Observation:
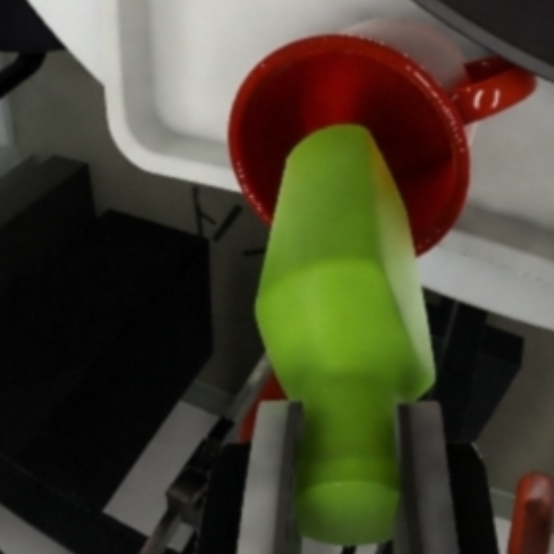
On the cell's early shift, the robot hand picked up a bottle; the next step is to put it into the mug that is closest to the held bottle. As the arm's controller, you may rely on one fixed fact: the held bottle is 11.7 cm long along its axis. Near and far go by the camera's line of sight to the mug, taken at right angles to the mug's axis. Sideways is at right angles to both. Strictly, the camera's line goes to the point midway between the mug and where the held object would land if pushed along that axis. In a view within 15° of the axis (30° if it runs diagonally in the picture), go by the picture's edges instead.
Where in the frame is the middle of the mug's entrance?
(339, 164)
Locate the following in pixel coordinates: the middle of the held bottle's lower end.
(348, 186)
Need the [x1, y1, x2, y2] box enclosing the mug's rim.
[236, 50, 455, 261]
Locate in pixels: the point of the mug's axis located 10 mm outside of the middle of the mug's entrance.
(329, 175)
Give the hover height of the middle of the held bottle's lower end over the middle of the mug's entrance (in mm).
14.9 mm
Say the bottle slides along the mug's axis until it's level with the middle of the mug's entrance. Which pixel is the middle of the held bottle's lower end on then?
(362, 168)
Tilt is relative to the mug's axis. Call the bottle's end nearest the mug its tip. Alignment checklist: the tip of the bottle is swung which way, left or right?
left
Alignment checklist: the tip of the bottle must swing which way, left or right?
right
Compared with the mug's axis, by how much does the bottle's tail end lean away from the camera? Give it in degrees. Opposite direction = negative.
-12
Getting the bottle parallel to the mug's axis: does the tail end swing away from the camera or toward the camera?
Away
